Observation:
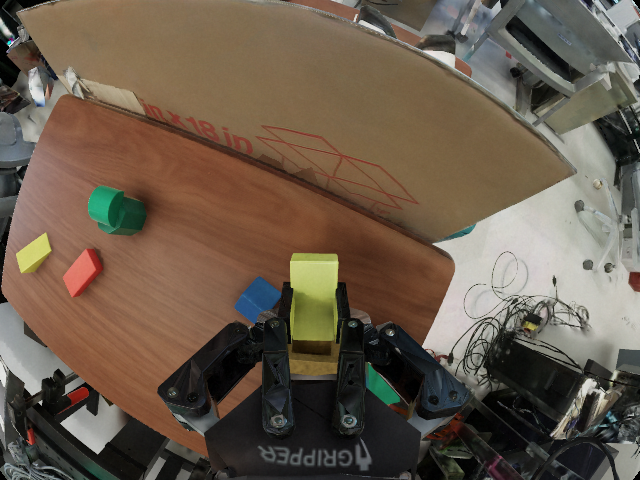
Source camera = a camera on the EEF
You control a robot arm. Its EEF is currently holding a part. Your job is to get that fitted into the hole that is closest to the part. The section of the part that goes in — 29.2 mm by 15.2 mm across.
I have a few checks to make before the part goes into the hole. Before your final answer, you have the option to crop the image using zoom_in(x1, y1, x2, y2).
zoom_in(220, 220, 390, 390)
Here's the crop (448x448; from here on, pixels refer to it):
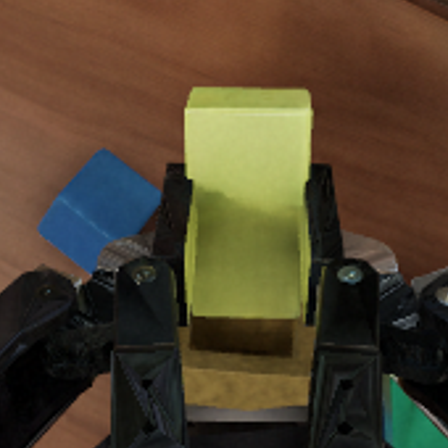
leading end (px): (247, 302)
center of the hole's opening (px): (244, 334)
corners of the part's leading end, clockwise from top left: (195, 285), (299, 287), (301, 320), (191, 318)
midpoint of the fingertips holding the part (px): (248, 192)
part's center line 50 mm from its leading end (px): (249, 136)
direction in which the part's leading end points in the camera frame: [-0.02, 0.96, 0.29]
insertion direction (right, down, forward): [-0.12, 0.95, 0.30]
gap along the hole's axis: 18.2 mm
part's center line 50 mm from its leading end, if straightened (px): (270, 139)
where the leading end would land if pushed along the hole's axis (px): (240, 351)
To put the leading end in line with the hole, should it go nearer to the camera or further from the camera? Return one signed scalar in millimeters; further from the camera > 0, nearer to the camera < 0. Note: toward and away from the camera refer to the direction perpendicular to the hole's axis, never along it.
8.1
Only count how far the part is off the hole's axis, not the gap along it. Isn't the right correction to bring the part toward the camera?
No
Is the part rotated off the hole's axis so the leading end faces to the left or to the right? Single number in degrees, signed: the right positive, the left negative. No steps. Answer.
6
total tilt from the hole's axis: 6°
